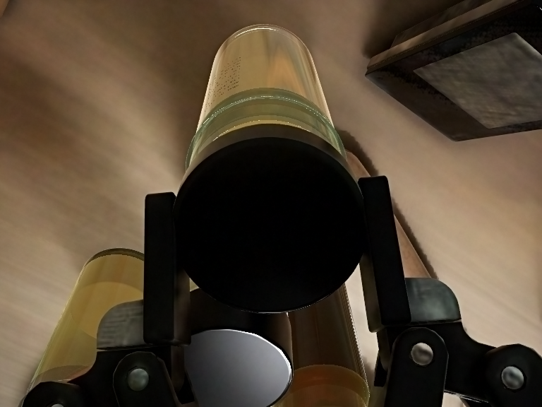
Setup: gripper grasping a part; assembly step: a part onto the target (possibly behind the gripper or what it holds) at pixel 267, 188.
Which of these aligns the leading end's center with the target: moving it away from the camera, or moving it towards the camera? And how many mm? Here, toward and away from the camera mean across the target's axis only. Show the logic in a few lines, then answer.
Leading end at (269, 213), target at (267, 188)
Gap along the axis ≈ 7.8 mm
Pushed straight on, it lands at (268, 198)
Its miss has a component of 9.8 px away from the camera
Scale that way ≈ 2.97 px/mm
Offset = 9.8 / 2.97 = 3.3 mm
Answer: towards, 3.3 mm
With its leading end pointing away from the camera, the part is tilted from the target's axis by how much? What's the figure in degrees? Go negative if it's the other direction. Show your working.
If it were straight, the part would be seen about 33° from end-on
It's seen about 25° from end-on
Its rear end leans 33 - 25 = 8° towards the camera, so its leading end points away from the camera
Answer: 8
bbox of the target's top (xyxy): [187, 114, 345, 251]
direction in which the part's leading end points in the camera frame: [-0.01, -0.40, 0.92]
